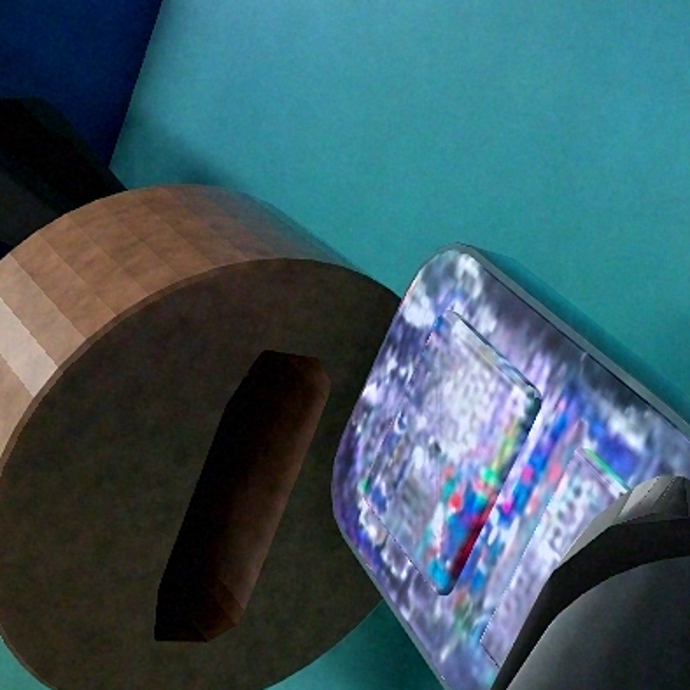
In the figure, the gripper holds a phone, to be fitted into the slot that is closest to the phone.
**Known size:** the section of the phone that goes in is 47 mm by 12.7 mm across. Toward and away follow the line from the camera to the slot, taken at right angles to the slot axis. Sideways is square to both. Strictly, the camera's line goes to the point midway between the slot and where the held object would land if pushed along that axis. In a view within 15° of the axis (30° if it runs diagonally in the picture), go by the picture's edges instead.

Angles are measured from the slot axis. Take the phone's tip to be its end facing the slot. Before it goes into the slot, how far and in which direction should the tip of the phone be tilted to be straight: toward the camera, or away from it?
5° toward the camera

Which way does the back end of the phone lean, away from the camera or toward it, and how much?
Toward the camera, 5 degrees.

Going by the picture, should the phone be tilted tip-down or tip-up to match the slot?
tip-down

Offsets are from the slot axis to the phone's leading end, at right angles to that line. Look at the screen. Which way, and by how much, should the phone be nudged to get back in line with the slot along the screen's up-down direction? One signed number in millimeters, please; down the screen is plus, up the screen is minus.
+31.3 mm

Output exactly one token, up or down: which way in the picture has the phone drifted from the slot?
up
